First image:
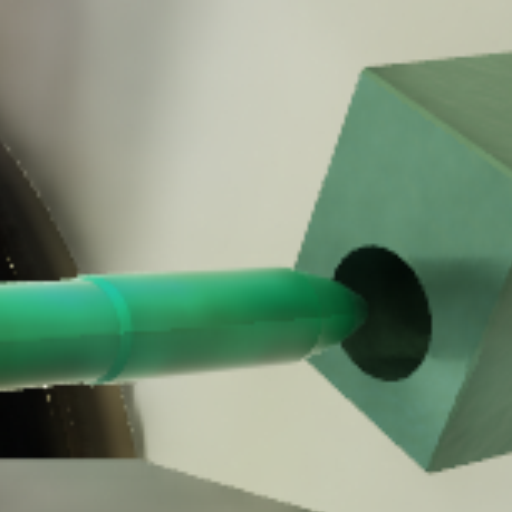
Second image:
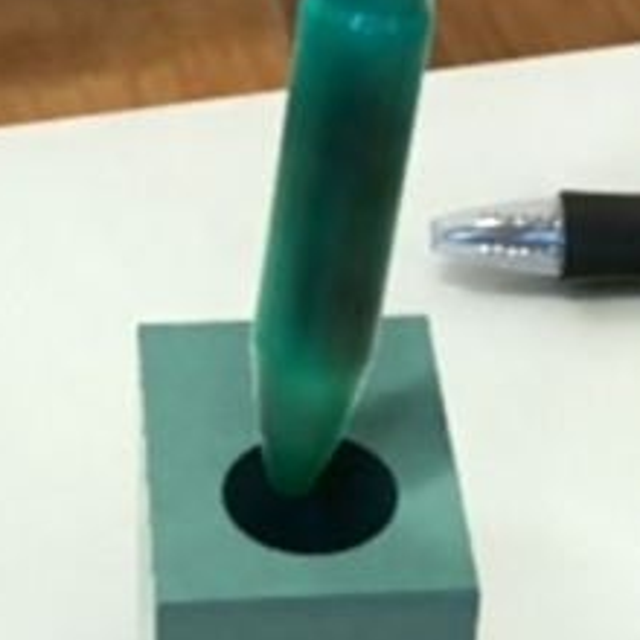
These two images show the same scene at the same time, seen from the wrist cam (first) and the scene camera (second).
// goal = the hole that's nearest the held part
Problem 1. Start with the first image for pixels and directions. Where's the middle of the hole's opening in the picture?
(378,313)
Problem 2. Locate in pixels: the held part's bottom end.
(357,309)
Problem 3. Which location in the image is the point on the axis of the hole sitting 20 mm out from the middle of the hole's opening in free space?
(231,341)
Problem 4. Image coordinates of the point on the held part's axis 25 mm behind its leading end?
(208,321)
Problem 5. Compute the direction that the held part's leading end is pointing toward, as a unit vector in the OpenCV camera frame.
[0.78, 0.03, 0.63]
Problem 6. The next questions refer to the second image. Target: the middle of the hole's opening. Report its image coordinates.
(310,493)
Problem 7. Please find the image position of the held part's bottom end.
(289,488)
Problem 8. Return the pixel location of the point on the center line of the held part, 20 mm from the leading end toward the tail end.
(325,268)
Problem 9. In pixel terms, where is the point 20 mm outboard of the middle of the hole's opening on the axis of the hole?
(320,303)
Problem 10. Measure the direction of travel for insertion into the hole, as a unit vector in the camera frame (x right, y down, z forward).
[-0.07, 0.78, 0.62]
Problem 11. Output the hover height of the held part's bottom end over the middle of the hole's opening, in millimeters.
1
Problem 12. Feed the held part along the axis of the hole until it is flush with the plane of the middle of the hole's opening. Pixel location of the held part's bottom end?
(288,498)
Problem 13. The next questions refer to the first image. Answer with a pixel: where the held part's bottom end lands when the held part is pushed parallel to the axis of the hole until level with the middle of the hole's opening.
(365,307)
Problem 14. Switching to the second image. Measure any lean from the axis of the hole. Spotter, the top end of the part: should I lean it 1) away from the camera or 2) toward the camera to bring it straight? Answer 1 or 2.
2
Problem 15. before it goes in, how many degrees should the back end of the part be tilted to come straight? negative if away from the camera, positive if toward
+13°
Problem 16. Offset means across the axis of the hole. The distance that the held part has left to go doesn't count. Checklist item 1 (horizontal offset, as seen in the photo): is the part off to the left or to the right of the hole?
Left
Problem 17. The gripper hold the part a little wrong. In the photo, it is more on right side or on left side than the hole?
Left side
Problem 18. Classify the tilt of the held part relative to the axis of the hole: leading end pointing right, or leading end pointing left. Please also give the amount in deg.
6 deg left
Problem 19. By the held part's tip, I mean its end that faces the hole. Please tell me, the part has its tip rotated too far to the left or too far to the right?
Too far to the left.
